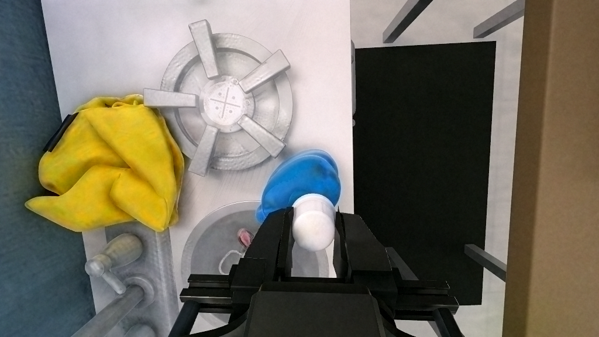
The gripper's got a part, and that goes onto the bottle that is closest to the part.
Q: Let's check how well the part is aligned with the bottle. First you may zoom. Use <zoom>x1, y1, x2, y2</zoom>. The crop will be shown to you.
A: <zoom>270, 170, 370, 270</zoom>
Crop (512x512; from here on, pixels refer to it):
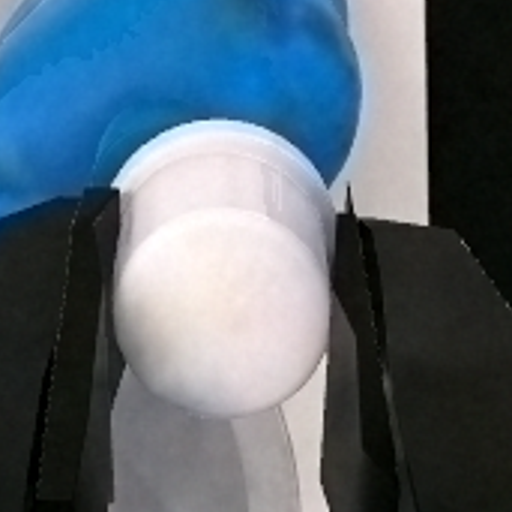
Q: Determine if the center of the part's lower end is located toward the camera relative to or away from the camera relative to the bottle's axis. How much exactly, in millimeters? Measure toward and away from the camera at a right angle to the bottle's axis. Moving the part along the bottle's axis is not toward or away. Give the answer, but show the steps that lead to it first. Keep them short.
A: Leading end at [218, 233], bottle at [161, 191]
Gap along the axis ≈ 0.9 mm
Pushed straight on, it lands at [218, 230]
Its miss has a component of 41.3 px away from the camera
Scale that way ≈ 8.9 px/mm
Offset = 41.3 / 8.9 = 4.6 mm
Answer: away, 4.6 mm
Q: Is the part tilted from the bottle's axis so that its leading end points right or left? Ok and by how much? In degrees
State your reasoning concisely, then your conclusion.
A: Leading end at [218, 233]
20 mm back along its center line: [222, 303]
If it were straight, that would be at [226, 303]
The difference has a component of 4.9 px left
At about 10.79 px/mm, that's 4.9 / 10.79 = 0.5 mm
Its tail end leans asin(0.5 / 20) = 1° that way, so its leading end points right
Answer: right, 1°
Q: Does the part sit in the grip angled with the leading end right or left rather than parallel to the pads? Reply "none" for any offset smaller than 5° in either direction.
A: none
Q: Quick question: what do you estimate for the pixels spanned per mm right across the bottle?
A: 9.2
